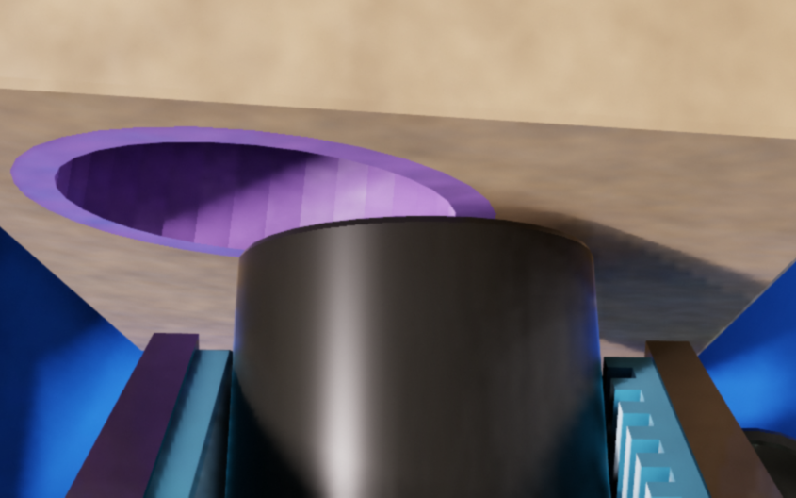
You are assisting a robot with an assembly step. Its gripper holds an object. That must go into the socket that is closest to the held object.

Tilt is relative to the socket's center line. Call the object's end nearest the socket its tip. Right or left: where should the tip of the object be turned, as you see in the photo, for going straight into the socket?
right
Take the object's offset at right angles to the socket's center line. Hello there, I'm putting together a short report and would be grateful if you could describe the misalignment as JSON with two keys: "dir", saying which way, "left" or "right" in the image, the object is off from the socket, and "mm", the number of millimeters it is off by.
{"dir": "right", "mm": 13.1}
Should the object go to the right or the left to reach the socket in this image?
The left
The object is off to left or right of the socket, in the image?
Right
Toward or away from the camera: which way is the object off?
Away from the camera
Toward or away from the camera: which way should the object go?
Toward the camera
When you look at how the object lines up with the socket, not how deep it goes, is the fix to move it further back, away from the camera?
No
